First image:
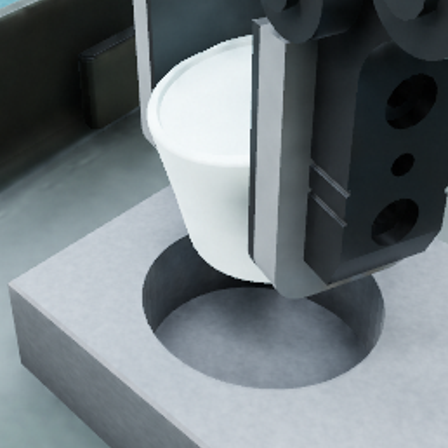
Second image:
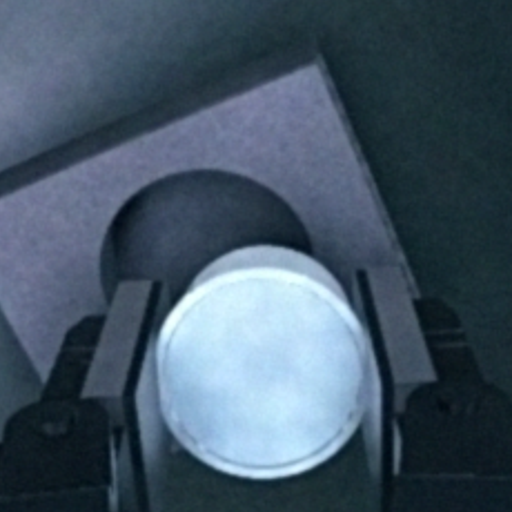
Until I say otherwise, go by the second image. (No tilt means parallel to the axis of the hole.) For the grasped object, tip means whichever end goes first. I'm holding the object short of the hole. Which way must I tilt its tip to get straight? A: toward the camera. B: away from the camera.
A

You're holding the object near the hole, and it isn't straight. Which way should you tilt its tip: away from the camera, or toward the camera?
toward

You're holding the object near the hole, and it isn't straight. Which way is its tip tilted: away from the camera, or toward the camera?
away

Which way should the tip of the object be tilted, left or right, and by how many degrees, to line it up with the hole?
Left, 2 degrees

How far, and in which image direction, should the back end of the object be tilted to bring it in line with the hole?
2° to the right

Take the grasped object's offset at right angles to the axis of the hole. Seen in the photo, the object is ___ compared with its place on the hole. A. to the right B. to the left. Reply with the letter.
A

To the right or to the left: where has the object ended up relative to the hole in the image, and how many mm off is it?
To the right, 10 mm

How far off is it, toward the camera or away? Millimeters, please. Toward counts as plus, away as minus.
-7 mm
